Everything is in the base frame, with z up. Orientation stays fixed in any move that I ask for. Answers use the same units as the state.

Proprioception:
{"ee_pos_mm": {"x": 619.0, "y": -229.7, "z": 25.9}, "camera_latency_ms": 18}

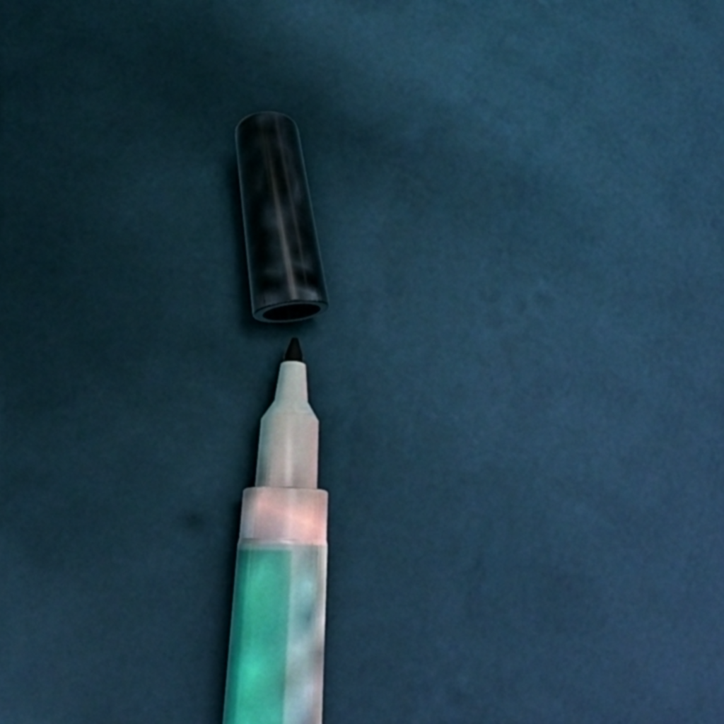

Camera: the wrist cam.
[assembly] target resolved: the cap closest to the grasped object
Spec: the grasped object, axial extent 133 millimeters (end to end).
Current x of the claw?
619.0 mm
